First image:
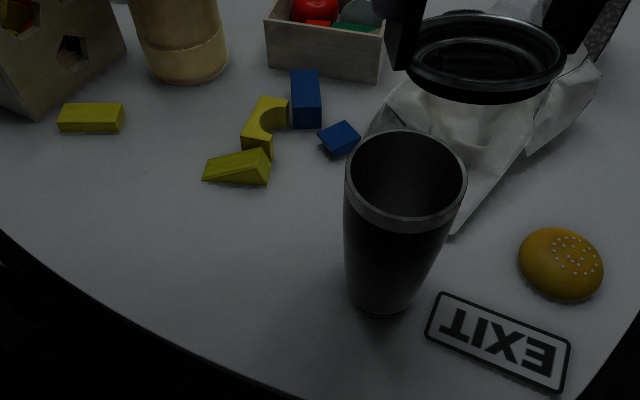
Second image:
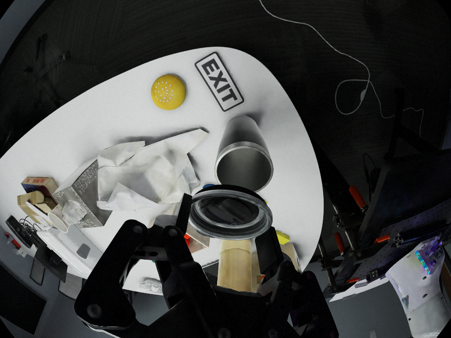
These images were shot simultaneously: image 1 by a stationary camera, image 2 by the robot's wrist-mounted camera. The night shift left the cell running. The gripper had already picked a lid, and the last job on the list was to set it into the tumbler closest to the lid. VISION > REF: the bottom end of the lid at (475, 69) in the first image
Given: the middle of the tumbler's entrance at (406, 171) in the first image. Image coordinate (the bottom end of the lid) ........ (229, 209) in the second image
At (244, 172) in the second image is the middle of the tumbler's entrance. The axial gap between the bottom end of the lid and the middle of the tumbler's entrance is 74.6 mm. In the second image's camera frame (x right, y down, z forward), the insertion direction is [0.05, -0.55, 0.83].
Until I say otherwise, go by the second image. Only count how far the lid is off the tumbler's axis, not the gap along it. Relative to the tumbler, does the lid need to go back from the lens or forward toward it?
Back from the lens, 14.4 mm.

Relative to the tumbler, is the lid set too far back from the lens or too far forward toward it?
Too far forward toward the lens, 14.4 mm.

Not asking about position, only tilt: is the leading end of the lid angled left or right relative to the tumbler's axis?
right

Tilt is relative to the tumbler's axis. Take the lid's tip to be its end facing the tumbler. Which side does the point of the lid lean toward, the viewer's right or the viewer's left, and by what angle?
The viewer's right, 5°

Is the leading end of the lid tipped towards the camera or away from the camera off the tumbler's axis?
towards

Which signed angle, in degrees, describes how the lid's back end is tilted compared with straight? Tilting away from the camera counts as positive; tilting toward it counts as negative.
+10°
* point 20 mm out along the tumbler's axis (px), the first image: (411, 147)
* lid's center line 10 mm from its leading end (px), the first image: (479, 48)
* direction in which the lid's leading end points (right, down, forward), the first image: [0.04, 0.74, 0.67]
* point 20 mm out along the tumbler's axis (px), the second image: (244, 182)
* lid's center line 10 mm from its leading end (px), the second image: (227, 219)
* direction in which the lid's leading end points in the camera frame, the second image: [0.13, -0.68, 0.72]
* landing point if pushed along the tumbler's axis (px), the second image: (231, 162)
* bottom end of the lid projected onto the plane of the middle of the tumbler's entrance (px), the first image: (441, 174)

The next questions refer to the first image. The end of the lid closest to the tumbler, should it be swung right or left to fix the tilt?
It should be swung left.
